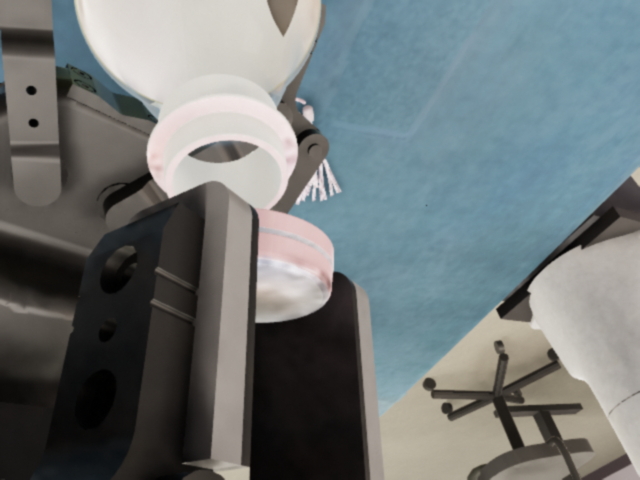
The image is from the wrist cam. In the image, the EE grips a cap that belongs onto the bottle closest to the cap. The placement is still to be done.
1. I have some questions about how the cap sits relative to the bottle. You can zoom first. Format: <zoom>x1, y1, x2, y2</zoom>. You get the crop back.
<zoom>80, 80, 400, 400</zoom>
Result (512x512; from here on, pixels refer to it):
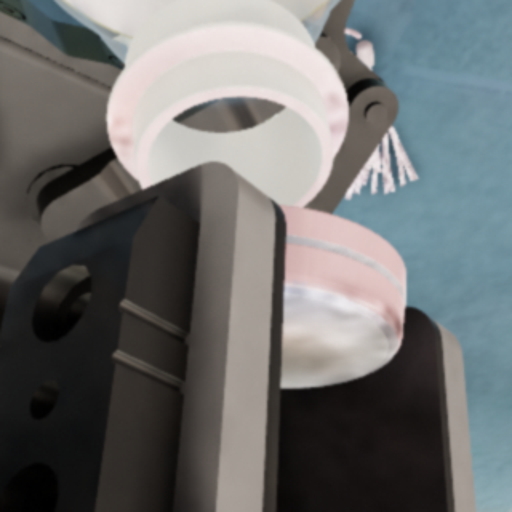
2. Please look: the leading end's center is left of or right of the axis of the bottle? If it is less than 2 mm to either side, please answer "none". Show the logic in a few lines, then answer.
Leading end at x=276, y=272, bottle at x=237, y=165
Gap along the axis ≈ 21.3 mm
Pushed straight on, it lands at x=254, y=140
Its miss has a component of 20.4 px right
Scale that way ≈ 8.1 px/mm
Offset = 20.4 / 8.1 = 2.5 mm
Answer: right
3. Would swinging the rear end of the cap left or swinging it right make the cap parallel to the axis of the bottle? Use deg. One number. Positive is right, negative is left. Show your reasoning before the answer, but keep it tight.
Leading end at x=276, y=272
10 mm back along its center line: x=269, y=358
If it were straight, that would be at x=288, y=348
The difference has a component of 21.1 px left
At about 9.85 px/mm, that's 21.1 / 9.85 = 2.1 mm
Its rear end leans asin(2.1 / 10) = 12° that way, so its leading end points right
Answer: 12
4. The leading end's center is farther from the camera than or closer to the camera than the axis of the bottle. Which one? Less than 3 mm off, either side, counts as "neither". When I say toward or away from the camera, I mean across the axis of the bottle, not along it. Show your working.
Leading end at x=276, y=272, bottle at x=237, y=165
Gap along the axis ≈ 21.3 mm
Pushed straight on, it lands at x=254, y=140
Its miss has a component of 22.6 px closer to the camera
Scale that way ≈ 5.89 px/mm
Offset = 22.6 / 5.89 = 3.8 mm
Answer: closer
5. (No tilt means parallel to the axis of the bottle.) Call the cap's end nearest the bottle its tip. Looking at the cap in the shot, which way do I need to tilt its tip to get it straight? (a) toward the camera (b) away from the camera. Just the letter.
b
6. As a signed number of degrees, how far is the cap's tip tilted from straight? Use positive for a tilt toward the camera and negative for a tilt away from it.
+11°
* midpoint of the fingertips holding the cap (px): x=280, y=336
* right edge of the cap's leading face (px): x=406, y=277
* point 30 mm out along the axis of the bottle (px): x=266, y=362
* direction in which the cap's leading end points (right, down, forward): [0.02, -0.87, 0.49]
